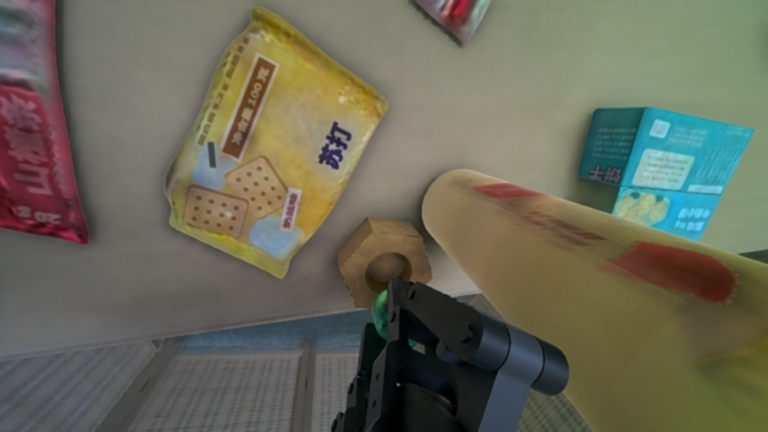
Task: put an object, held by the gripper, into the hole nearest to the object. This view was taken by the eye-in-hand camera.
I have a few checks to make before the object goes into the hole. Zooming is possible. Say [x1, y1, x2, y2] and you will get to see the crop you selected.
[320, 240, 440, 360]
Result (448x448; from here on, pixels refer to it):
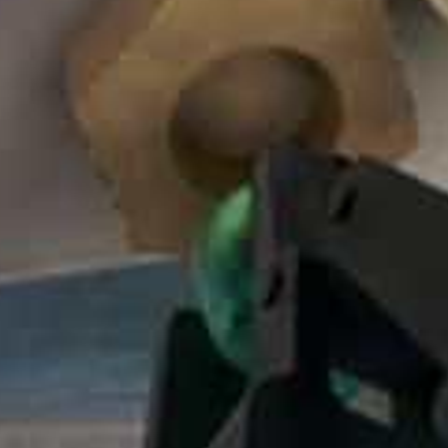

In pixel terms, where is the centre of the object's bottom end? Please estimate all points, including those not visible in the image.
(276, 245)

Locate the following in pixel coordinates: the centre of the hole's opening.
(256, 126)

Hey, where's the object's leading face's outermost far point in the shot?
(300, 306)

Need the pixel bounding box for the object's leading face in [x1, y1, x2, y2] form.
[191, 172, 358, 314]

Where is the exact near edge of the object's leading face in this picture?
(250, 179)

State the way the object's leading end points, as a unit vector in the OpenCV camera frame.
[-0.20, -0.33, 0.92]

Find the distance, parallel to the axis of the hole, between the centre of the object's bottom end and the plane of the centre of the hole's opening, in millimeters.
21.4 mm

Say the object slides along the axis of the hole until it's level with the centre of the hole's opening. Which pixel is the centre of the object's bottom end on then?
(251, 178)

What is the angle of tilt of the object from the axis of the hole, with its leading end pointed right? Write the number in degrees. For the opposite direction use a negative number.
0

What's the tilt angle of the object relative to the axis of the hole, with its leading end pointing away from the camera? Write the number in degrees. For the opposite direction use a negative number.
-1

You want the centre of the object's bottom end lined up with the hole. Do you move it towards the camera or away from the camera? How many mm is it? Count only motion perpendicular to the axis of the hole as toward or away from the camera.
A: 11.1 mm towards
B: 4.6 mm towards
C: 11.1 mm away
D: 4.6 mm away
A

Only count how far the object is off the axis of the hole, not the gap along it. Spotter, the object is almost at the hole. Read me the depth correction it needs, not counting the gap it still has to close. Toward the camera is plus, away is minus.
+11.1 mm
